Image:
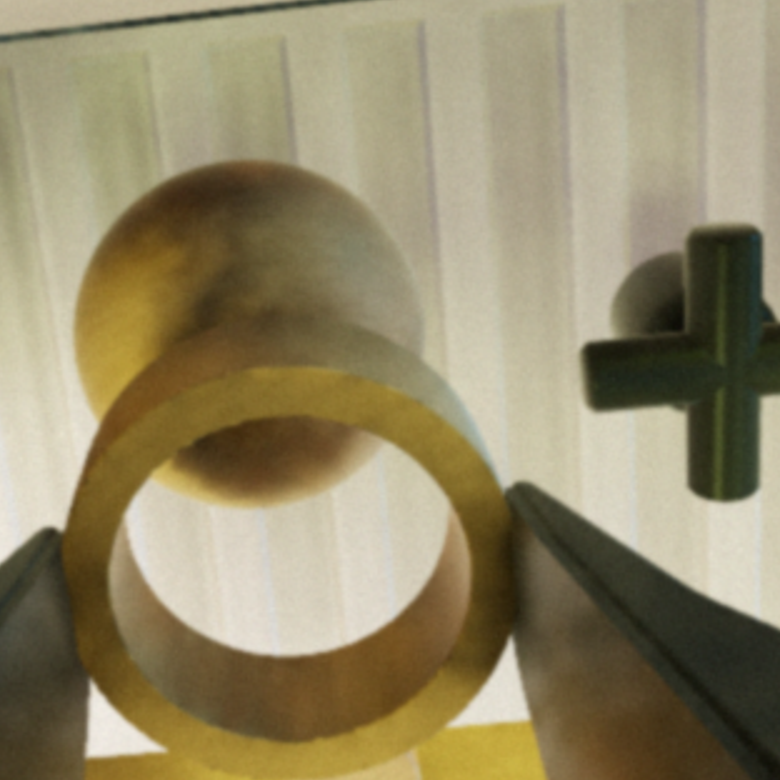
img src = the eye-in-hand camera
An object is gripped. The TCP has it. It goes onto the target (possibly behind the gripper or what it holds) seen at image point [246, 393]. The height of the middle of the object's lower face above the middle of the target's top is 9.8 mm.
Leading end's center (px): [287, 513]
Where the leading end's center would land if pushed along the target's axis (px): [285, 474]

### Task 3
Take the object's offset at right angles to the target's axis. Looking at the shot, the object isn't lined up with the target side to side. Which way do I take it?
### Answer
Left

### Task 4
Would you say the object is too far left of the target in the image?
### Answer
No

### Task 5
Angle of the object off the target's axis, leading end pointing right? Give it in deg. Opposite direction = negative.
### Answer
0
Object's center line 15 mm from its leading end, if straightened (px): [289, 583]

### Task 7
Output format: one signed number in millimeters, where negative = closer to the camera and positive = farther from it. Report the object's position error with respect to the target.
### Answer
9.2
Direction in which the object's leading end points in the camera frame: [0.01, -0.33, 0.94]
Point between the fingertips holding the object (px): [276, 536]
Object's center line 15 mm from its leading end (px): [290, 583]
